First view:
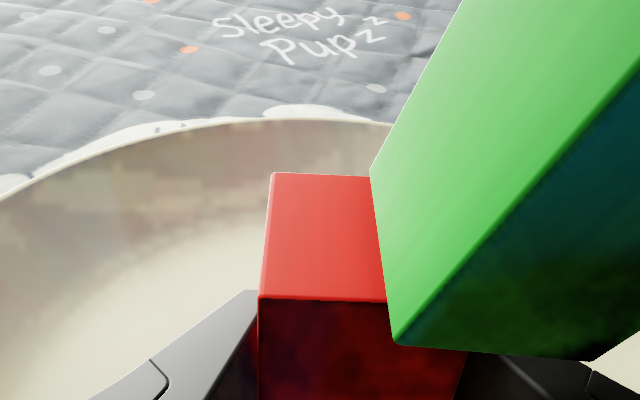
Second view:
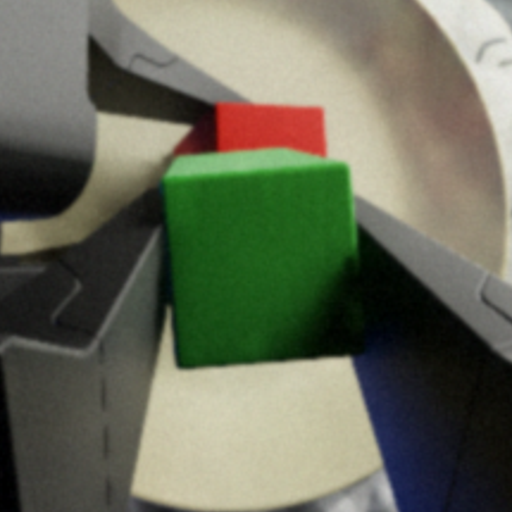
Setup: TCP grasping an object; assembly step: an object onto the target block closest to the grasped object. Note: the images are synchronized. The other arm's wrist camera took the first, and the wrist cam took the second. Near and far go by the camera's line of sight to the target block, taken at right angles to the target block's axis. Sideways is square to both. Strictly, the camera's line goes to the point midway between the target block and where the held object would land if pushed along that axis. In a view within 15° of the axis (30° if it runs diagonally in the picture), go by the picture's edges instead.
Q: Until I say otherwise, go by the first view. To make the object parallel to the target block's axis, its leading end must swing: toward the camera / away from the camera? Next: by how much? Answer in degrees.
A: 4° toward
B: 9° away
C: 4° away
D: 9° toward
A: D

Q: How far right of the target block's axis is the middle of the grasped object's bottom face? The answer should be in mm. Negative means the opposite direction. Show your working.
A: Leading end at x=472, y=261, target block at x=364, y=228
Gap along the axis ≈ 6.1 mm
Pushed straight on, it lands at x=463, y=292
Its miss has a component of 109.4 px right
Scale that way ≈ 6.67 px/mm
Offset = 109.4 / 6.67 = 16.4 mm
=> 16.4

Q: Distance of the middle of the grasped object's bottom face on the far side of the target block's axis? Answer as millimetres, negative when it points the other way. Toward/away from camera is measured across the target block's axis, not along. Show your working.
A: The first view: leading end at x=472, y=261, target block at x=364, y=228
The second view: leading end at x=234, y=207, target block at x=273, y=160
Let g be the gap along the axis, d the offset away from the first view's camera, and s the offset to the right in the first view
s ≈ 16.4 mm
In the first view it looks -2.2 mm out along the axis: 0.77 g + 0.63 d - 0.07 s = -2.2
In the second view it looks 5.6 mm across the axis (down is positive): 0.69 d + 0.73 s = 5.6
Solving: g = 6.2 mm, d = -9.2 mm
=> -9.2

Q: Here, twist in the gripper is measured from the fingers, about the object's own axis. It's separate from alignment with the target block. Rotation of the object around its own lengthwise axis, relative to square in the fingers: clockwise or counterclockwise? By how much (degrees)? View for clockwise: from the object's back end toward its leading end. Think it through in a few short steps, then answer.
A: Across its leading end, its midline runs from x=377, y=248 to x=559, y=273
Square in the fingers, that would run from x=376, y=238 to x=562, y=282
So it's rolled about 6° counterclockwise
=> Counterclockwise, 6°

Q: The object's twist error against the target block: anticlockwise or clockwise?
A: The twist error is anticlockwise.

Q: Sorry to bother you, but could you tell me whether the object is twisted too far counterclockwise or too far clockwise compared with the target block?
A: Counterclockwise

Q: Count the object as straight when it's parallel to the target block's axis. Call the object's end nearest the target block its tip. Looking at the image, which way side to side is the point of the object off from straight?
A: Left

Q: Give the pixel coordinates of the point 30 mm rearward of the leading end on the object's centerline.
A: x=617, y=101

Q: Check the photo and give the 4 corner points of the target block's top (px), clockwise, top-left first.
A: x=270, y=167, x=446, y=176, x=486, y=308, x=255, y=298

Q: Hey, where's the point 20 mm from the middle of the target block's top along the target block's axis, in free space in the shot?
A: x=380, y=119

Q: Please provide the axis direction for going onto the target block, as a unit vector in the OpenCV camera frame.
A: [-0.07, 0.79, 0.61]

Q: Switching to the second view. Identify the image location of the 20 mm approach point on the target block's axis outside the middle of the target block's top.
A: x=301, y=145

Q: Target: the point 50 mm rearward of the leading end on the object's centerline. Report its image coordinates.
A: x=252, y=244

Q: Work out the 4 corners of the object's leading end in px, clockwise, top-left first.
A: x=174, y=156, x=284, y=147, x=294, y=258, x=184, y=267

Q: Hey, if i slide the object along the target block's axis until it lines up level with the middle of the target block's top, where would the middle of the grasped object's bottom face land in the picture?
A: x=228, y=210

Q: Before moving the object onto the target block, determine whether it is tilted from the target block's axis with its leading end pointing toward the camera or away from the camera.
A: Away

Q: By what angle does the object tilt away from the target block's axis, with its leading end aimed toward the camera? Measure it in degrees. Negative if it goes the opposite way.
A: -17

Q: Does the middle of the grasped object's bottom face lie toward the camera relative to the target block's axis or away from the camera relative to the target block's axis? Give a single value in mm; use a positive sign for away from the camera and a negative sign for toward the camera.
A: -17.6

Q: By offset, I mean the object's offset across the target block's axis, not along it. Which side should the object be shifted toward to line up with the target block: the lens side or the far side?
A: the far side
